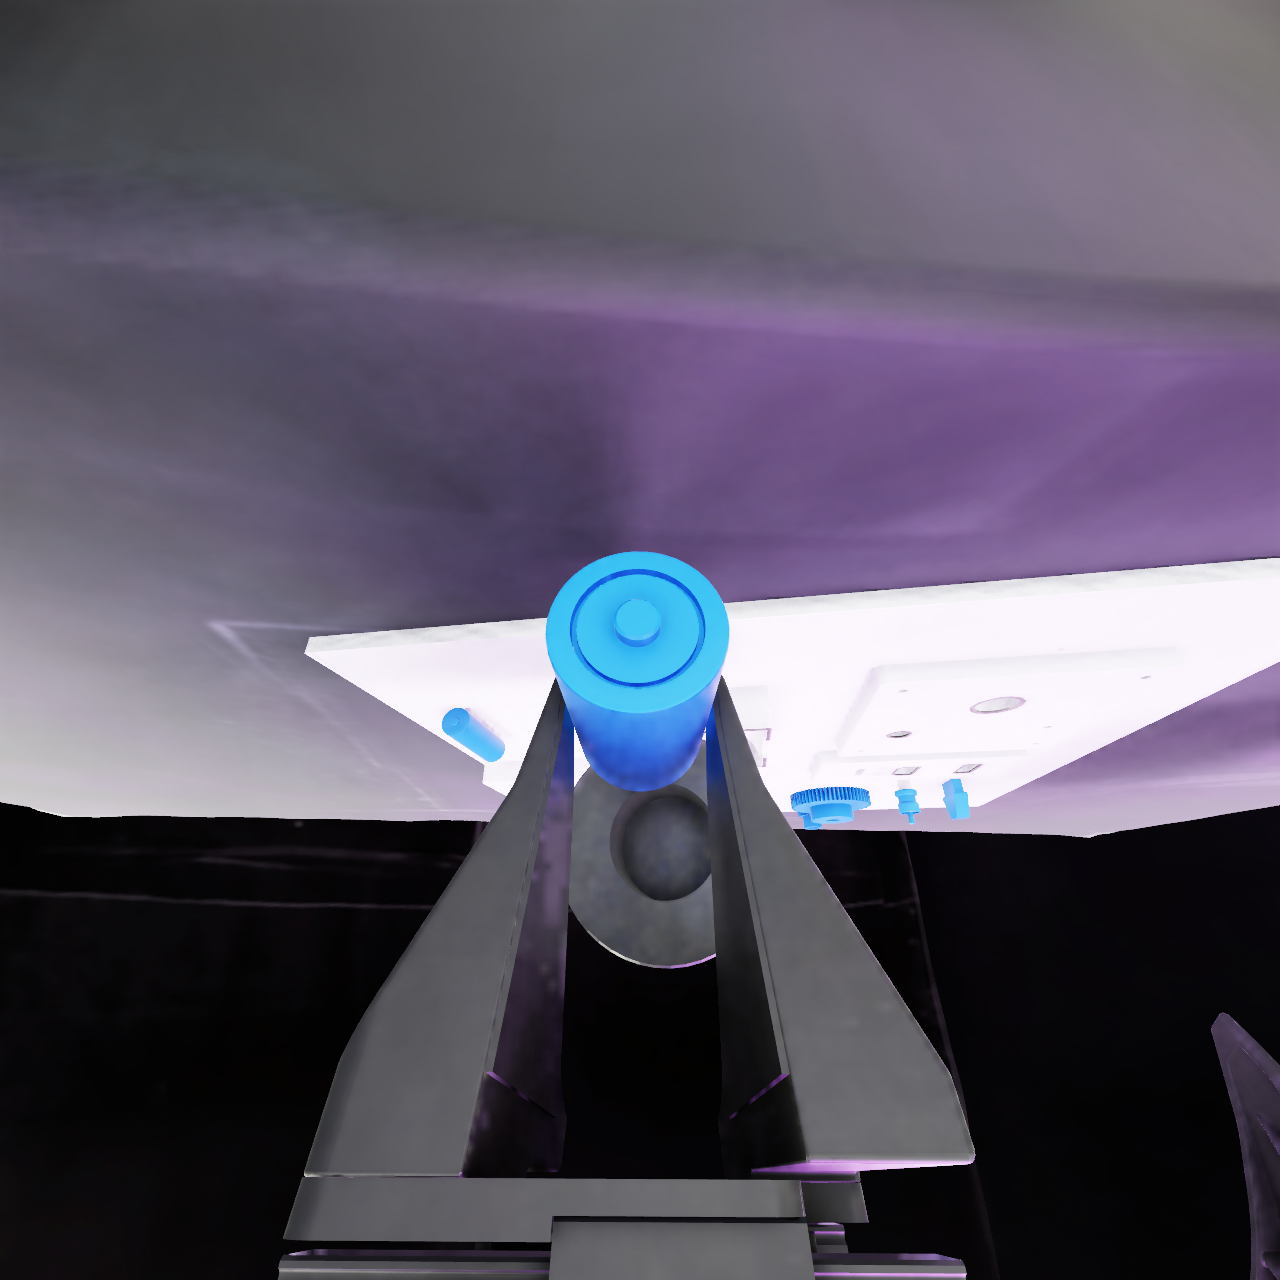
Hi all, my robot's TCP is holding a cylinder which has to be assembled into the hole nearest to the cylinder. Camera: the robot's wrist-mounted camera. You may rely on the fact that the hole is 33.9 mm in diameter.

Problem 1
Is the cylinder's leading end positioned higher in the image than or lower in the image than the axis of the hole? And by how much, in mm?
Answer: Higher, 23.1 mm
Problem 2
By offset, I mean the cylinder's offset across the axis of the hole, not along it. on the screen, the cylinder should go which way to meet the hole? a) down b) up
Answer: a
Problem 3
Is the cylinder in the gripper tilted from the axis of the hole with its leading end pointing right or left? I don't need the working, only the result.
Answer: Left
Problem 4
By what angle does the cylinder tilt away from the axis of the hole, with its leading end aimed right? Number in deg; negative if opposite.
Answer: -9
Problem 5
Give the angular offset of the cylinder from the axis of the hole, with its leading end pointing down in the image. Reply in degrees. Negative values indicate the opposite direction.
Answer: 0
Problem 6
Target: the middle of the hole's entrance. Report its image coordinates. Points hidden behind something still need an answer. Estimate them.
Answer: [663, 839]
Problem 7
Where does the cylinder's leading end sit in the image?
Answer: [640, 730]
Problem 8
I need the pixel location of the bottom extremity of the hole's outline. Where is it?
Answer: [664, 900]
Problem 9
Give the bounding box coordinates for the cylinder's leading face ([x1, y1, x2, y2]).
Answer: [580, 676, 701, 792]
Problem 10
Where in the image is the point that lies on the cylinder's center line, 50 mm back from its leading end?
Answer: [638, 645]
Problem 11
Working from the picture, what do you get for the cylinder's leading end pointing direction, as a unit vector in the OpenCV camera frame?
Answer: [0.01, 0.47, 0.88]
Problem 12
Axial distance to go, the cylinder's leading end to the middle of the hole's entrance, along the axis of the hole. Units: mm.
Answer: Unclear when looking along the axis: roughly 24 to 43 mm. A look from the side would settle it.
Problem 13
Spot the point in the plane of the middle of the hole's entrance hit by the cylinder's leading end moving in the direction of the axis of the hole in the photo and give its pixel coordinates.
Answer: [658, 765]
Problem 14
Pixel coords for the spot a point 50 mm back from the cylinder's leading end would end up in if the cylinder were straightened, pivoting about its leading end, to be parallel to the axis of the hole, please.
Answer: [598, 648]
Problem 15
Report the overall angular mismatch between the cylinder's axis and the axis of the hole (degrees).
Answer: 9°
